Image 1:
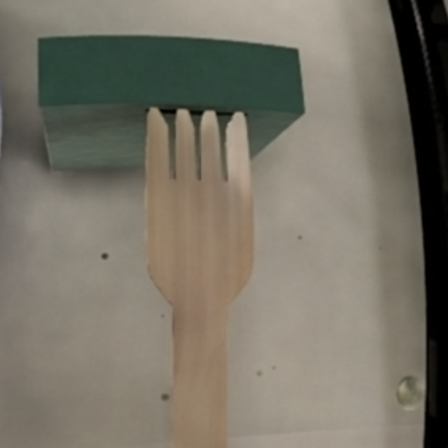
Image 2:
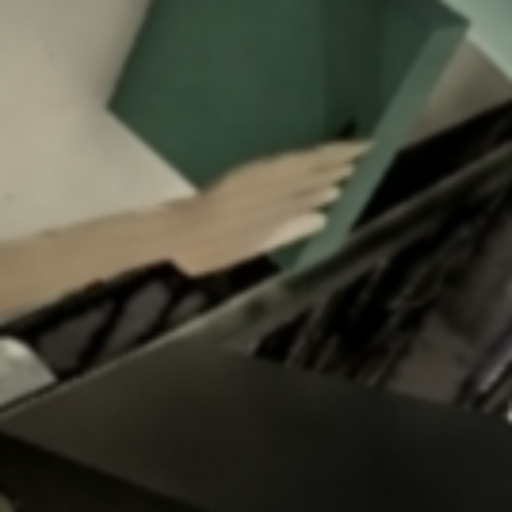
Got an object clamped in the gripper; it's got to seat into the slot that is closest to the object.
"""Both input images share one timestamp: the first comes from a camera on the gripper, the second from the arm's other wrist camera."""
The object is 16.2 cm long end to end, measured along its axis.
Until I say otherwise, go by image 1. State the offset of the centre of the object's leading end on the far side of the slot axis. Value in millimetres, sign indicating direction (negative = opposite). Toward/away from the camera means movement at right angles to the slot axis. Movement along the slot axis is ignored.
-6.7

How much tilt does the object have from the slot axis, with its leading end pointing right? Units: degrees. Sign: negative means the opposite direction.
1

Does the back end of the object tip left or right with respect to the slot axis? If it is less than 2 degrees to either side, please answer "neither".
neither

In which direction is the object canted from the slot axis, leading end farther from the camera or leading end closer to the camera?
closer
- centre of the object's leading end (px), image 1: [196, 110]
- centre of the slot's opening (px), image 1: [196, 112]
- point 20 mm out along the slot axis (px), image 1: [200, 180]
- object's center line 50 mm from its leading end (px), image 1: [200, 293]
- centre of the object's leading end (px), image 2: [344, 181]
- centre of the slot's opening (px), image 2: [324, 167]
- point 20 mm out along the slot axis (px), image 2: [275, 186]
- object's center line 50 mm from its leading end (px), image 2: [195, 224]
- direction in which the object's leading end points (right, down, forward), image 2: [0.69, -0.17, 0.70]
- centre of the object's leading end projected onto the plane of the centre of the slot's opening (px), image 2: [348, 180]
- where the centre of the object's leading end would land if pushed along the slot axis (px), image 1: [196, 104]
